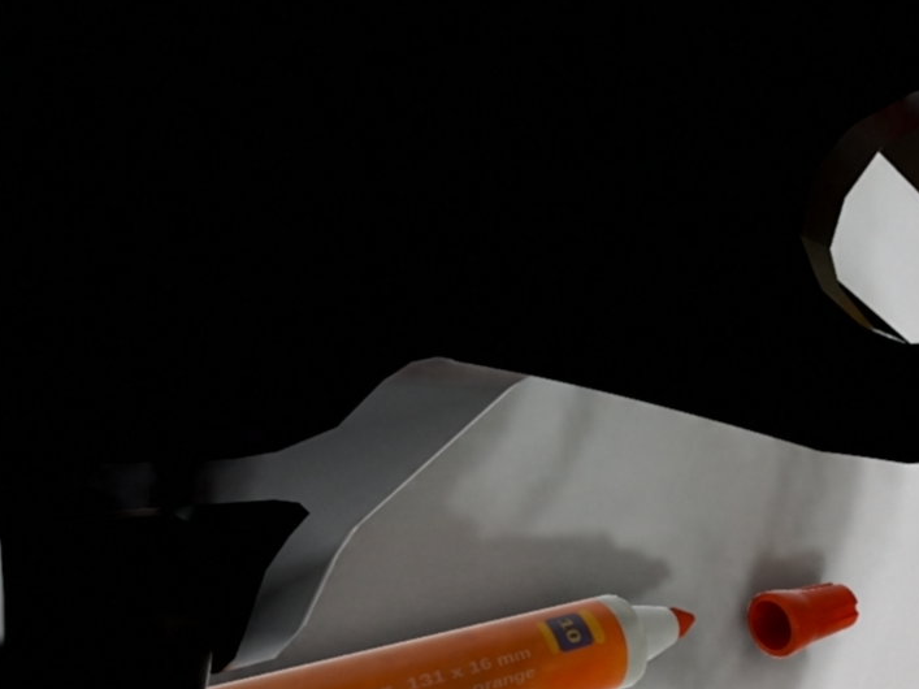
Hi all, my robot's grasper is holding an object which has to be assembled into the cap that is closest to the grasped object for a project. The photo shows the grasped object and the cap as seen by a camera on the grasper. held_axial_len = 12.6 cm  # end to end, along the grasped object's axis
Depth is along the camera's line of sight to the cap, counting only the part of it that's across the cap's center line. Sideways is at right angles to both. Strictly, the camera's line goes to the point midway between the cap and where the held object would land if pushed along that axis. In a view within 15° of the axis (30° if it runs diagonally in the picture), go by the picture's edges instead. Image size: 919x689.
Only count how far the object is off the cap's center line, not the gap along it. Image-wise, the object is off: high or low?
High

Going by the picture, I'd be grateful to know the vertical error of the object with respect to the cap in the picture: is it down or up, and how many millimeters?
Up, 5.8 mm

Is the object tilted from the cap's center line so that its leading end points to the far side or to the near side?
far side

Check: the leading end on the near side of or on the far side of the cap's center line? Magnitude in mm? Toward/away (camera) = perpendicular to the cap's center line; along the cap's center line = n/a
near side, 5.4 mm

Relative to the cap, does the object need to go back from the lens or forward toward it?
Back from the lens, 5.4 mm.

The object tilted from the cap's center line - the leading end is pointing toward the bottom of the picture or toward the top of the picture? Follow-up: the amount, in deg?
up, 1 degree
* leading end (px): [693, 617]
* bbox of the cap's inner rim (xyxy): [752, 600, 791, 650]
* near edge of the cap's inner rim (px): [789, 620]
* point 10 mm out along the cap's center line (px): [742, 633]
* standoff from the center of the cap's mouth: 27.8 mm
